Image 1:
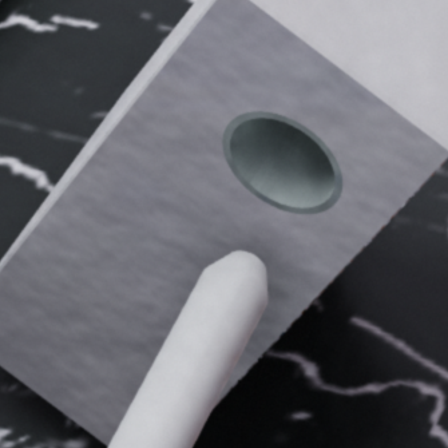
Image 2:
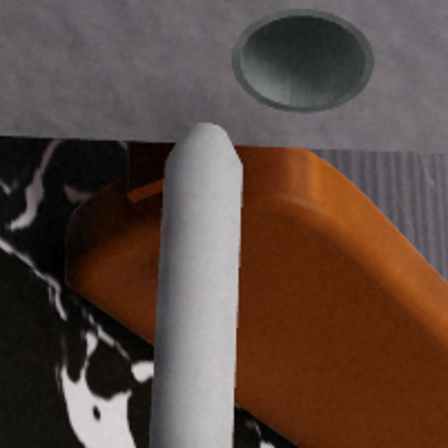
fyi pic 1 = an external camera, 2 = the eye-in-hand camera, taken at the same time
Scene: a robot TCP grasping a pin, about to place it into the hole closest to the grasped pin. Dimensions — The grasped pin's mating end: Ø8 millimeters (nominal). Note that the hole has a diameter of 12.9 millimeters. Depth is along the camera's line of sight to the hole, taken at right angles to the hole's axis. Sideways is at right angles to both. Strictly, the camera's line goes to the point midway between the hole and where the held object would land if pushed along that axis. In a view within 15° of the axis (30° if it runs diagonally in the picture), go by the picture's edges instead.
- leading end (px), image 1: (247, 264)
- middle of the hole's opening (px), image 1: (282, 163)
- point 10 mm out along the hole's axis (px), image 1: (242, 221)
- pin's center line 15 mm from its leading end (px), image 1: (196, 359)
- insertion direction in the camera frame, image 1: [0.45, -0.64, 0.62]
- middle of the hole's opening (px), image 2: (302, 63)
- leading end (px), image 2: (205, 134)
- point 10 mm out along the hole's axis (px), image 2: (300, 139)
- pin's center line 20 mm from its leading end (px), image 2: (197, 303)
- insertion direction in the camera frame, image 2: [0.04, -0.92, 0.40]
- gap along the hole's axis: 6.5 mm
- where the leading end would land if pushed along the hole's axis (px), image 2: (208, 86)
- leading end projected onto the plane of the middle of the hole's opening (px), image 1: (273, 226)

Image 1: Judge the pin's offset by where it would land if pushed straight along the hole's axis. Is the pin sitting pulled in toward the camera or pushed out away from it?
Pushed out away from the camera, 10.1 mm.

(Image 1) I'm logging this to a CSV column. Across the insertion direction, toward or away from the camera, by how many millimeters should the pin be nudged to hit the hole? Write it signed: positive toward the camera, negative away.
10.1

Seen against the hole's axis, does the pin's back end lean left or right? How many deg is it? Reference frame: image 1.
4.6° right

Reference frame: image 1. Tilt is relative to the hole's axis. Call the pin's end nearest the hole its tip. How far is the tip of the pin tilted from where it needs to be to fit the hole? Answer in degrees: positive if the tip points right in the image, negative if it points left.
-4.6°

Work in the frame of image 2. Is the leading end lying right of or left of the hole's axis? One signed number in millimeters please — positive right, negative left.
-9.7
